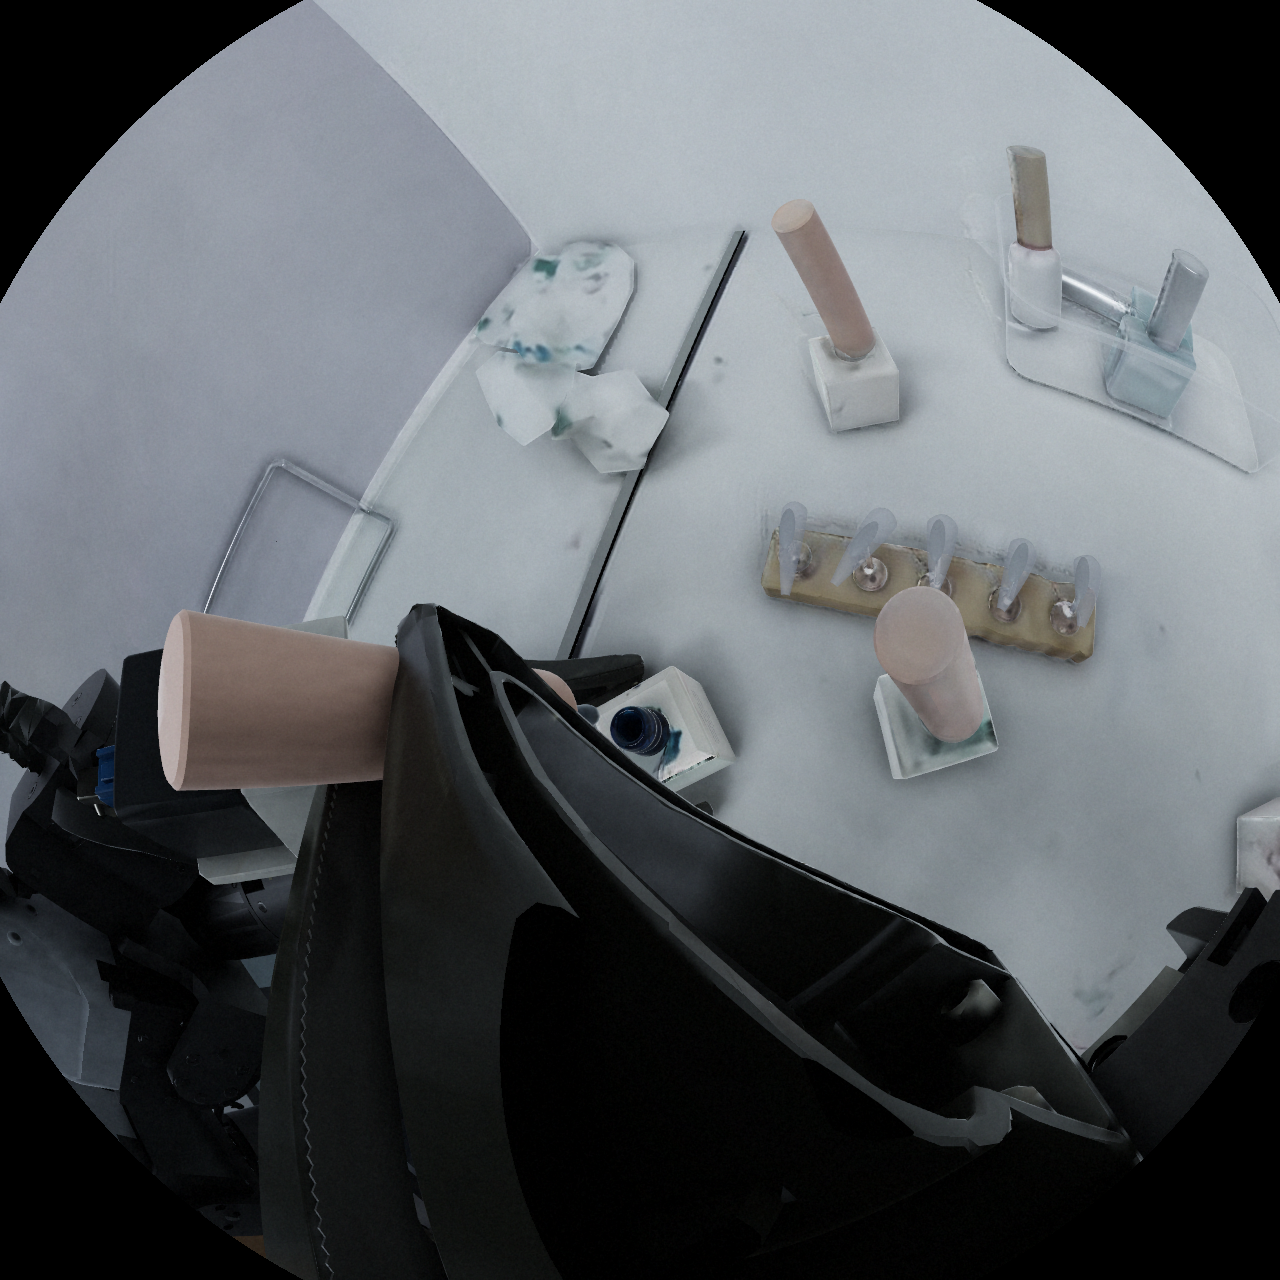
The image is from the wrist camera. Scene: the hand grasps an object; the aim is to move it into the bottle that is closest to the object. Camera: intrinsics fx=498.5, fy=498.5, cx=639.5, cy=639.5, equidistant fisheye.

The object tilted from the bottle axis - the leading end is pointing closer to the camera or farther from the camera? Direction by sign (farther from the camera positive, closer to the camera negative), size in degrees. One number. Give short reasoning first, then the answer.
If it were straight, the object would be seen about 30° from end-on
It's seen about 22° from end-on
Its rear end leans 30 - 22 = 8° closer to the camera, so its leading end points farther from the camera
Answer: 8
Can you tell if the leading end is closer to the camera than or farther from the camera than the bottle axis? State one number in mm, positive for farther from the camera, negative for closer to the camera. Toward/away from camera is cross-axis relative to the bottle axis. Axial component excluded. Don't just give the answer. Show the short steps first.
Leading end at [592, 715], bottle at [628, 727]
Gap along the axis ≈ 24.2 mm
Pushed straight in, it lands at [637, 728]
Its miss has a component of 9.5 px closer to the camera
Scale that way ≈ 3.51 px/mm
Offset = 9.5 / 3.51 = 2.7 mm
Answer: -2.7
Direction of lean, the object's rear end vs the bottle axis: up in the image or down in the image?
Down
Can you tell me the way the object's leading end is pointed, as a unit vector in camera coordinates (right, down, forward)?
[0.28, 0.14, 0.95]
